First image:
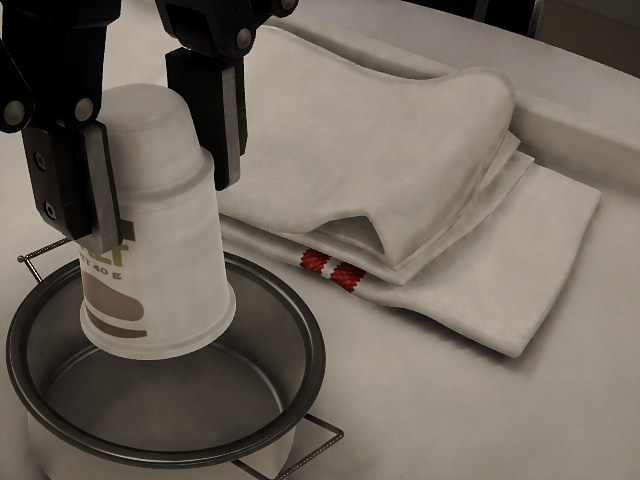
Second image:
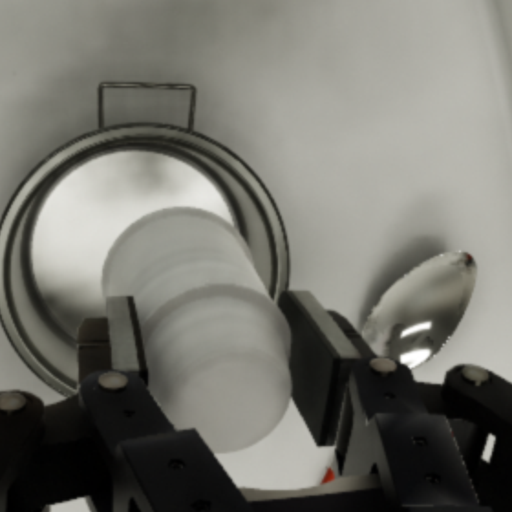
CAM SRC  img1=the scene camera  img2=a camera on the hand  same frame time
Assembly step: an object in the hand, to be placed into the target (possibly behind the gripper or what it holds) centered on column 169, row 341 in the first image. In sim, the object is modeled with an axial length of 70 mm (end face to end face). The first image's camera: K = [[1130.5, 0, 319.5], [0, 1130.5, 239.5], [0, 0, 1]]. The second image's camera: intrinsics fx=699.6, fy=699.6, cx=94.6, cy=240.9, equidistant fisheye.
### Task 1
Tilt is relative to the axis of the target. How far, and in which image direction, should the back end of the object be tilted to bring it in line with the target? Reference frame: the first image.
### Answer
9° to the right
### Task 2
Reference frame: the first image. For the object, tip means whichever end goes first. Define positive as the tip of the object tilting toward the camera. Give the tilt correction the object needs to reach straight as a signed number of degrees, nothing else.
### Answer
-5
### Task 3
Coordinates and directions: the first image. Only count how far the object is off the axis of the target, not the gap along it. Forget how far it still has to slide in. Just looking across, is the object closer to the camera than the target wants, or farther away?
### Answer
closer
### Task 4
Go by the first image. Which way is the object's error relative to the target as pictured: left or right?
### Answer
Left
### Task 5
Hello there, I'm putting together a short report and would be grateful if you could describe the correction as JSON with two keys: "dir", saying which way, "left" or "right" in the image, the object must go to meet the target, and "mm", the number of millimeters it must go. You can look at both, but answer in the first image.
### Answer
{"dir": "right", "mm": 3.8}
